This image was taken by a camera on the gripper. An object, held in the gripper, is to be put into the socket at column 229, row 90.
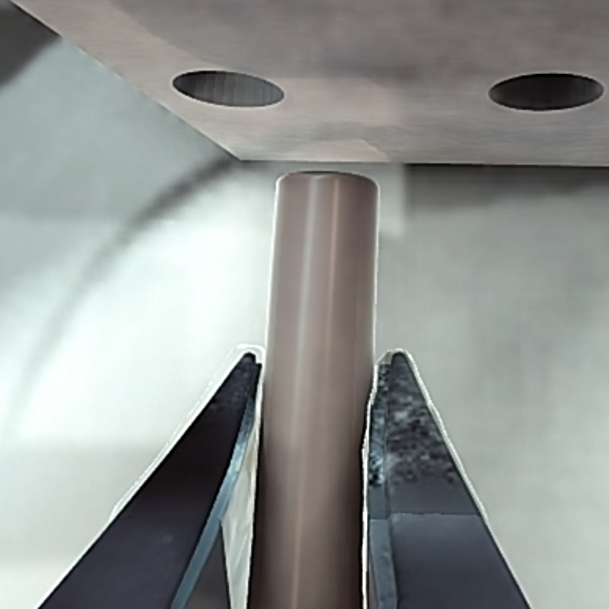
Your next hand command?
Shift the object 12.9 mm left and 6.2 mm away from the camera. Then push it straight in.
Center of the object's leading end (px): x=328, y=181
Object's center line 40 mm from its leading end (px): x=309, y=575
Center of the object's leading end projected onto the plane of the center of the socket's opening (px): x=334, y=85
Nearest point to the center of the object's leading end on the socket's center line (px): x=219, y=182
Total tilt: 1°
